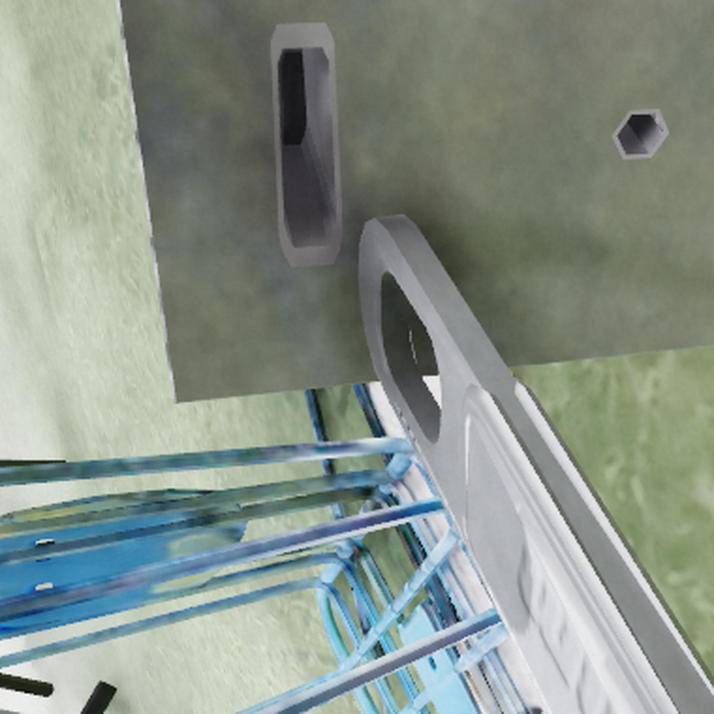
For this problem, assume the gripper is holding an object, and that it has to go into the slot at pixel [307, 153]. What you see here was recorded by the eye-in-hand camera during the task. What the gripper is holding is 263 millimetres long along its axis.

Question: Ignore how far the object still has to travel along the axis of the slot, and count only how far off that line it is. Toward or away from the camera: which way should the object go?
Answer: Toward the camera
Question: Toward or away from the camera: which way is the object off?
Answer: Away from the camera
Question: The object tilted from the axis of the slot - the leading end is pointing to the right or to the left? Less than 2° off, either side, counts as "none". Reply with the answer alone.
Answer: Left
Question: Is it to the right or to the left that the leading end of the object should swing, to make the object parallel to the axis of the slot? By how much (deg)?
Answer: Right, 7°
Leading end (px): (372, 266)
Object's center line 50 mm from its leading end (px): (523, 530)
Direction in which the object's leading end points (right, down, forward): [-0.40, -0.61, 0.69]
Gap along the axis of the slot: 0.7 mm
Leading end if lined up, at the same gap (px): (308, 155)
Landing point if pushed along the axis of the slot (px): (371, 263)
